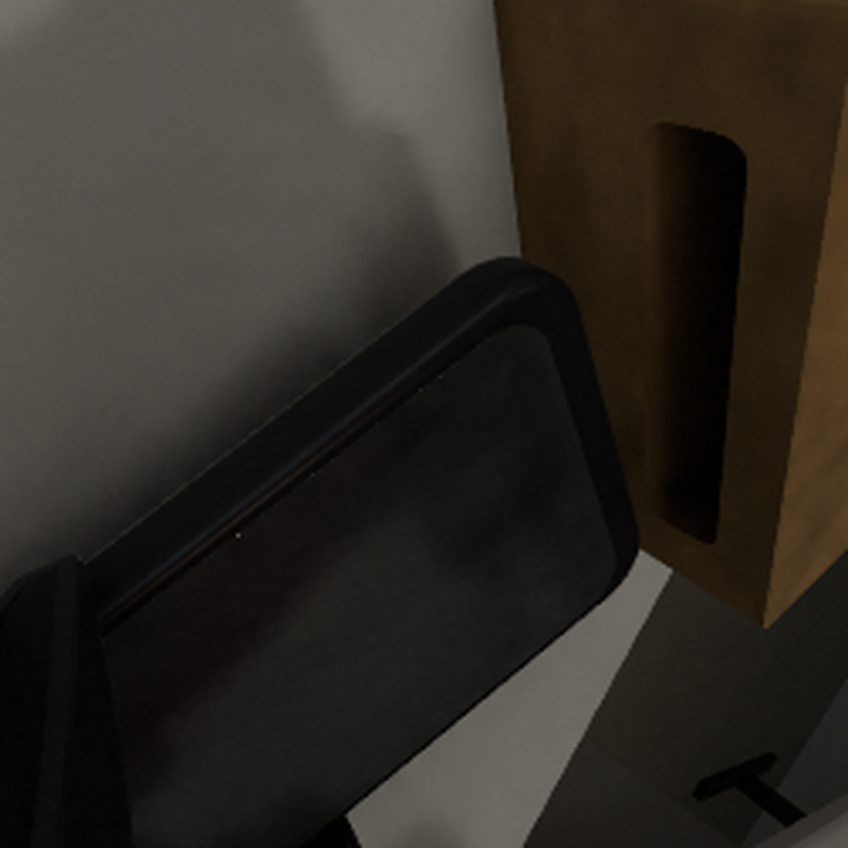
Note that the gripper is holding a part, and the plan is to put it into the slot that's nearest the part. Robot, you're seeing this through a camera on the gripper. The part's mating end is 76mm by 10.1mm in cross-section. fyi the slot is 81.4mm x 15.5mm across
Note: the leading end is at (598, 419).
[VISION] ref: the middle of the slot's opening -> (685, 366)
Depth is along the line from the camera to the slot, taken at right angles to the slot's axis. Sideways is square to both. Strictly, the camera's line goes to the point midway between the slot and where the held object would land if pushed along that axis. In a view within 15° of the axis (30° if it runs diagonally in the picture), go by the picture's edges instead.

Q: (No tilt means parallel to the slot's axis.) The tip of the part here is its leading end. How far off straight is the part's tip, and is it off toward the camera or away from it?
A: 12.2°, toward the camera
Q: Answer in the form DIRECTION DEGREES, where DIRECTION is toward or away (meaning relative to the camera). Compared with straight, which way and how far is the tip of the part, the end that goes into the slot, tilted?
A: toward 12.2
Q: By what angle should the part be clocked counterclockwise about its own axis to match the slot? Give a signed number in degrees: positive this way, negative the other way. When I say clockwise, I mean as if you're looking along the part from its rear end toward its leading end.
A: -1.4
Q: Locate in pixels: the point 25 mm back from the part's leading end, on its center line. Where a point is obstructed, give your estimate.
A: (473, 519)
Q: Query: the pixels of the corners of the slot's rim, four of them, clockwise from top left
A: (643, 116), (749, 140), (715, 551), (644, 509)
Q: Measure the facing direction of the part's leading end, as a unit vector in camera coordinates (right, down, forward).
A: [0.79, -0.61, 0.09]
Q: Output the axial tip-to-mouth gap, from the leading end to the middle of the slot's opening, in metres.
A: 0.018
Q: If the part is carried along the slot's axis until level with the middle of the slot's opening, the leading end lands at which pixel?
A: (673, 358)
